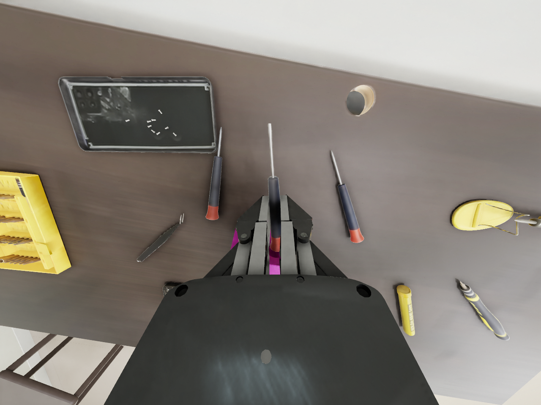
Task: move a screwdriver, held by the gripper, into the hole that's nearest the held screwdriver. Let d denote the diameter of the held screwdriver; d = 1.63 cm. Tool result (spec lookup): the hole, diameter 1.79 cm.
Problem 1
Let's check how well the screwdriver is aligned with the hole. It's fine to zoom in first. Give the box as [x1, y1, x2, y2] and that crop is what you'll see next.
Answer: [230, 190, 330, 290]
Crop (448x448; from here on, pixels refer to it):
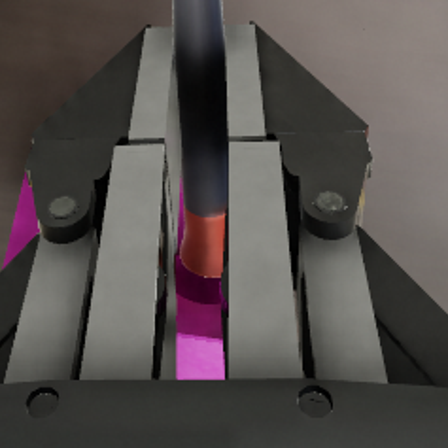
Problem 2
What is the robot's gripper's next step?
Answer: Tilt the screwdriver's tail end 15° right and 16° away from the camera, pivoting on its leading end. Shift the screwdriver 1.6 mm left and 7.2 mm towards the camera. Then push it straight in.
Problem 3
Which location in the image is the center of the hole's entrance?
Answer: [198, 278]
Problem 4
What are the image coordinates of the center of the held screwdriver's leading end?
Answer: [213, 253]
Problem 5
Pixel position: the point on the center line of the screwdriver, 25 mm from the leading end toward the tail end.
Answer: [208, 173]
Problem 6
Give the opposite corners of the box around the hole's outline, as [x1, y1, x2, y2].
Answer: [161, 255, 235, 304]
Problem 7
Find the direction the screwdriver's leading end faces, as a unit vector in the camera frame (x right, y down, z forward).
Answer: [0.07, 0.86, 0.50]
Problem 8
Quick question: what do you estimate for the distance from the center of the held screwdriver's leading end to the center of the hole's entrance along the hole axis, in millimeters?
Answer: 3.2
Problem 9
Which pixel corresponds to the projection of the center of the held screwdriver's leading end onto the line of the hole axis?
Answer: [202, 267]
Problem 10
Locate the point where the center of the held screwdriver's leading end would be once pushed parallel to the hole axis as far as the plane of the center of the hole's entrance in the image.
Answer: [210, 264]
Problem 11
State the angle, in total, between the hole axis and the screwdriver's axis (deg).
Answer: 22
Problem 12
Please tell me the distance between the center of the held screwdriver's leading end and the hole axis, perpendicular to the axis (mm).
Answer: 7.4
